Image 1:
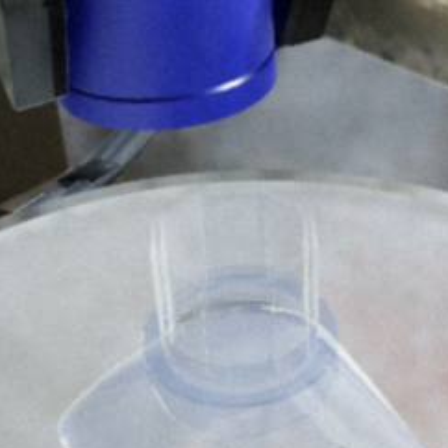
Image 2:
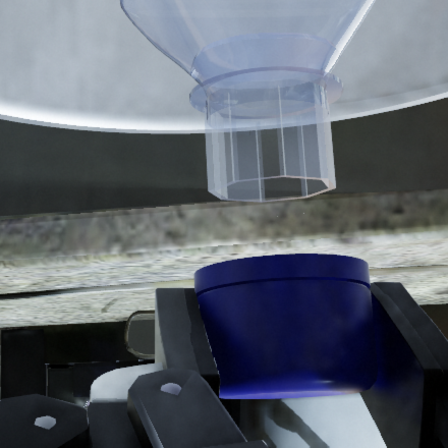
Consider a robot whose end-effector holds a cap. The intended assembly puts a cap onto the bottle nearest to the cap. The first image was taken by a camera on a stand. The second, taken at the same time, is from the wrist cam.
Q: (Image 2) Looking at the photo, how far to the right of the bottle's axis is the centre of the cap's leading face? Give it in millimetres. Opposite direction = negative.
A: 0.4

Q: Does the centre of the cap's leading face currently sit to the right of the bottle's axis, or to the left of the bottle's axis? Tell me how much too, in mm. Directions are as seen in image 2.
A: 0.4 mm right

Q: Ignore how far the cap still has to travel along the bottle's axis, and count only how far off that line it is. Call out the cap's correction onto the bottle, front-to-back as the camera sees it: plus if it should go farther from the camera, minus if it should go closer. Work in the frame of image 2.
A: +15.3 mm

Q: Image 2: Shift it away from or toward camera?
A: Away

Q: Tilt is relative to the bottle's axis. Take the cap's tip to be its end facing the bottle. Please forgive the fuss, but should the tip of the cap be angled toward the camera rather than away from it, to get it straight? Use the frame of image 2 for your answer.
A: Yes

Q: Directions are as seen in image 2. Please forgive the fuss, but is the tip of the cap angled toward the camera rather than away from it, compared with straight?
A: No
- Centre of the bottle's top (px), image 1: (233, 233)
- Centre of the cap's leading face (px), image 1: (168, 80)
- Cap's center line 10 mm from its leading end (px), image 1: (158, 12)
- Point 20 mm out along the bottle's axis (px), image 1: (224, 111)
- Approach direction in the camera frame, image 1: [0.03, 0.73, 0.68]
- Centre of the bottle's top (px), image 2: (272, 190)
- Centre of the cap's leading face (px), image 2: (280, 271)
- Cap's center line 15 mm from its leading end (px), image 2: (286, 354)
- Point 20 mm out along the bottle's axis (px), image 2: (279, 288)
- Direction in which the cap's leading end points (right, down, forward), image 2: [-0.03, -0.95, 0.31]
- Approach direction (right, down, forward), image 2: [-0.03, -0.97, 0.25]
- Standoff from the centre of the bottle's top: 18.4 mm
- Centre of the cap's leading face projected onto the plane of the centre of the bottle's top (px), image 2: (273, 173)
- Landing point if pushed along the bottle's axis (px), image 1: (180, 189)

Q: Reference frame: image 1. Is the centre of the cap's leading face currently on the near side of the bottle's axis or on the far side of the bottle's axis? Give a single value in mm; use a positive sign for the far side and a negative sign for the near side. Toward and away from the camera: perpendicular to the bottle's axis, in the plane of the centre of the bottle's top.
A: 13.4

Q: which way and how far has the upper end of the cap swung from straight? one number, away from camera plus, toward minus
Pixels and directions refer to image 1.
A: +3°

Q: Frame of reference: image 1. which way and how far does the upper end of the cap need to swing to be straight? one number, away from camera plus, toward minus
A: -3°
